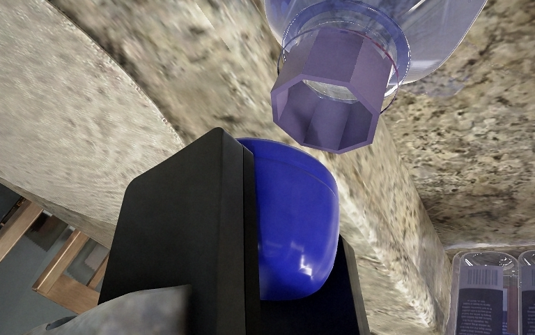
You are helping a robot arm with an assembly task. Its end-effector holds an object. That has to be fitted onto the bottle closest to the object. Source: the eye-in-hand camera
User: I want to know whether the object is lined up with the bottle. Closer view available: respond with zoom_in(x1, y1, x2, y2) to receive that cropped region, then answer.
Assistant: zoom_in(110, 0, 420, 310)
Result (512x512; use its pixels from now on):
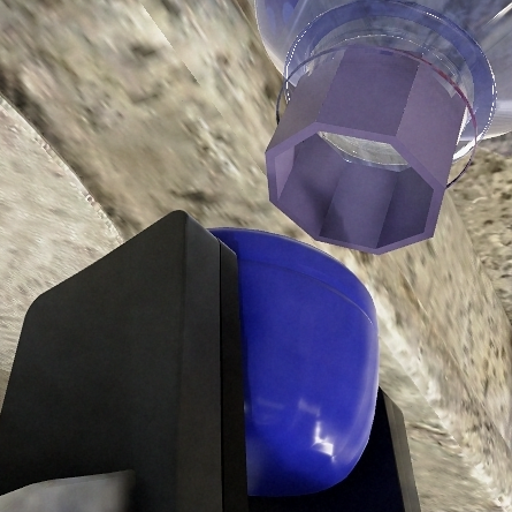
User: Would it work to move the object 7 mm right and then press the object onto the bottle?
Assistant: No. Swing the object's rear end 11° left and 3° to the far side, pivoting on its leading end. Then make that move, and guide it straight on.
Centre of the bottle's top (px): (349, 195)
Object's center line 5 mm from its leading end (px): (243, 336)
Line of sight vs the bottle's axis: 50°
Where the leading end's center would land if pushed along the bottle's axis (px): (300, 177)
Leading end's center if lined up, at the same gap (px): (305, 321)
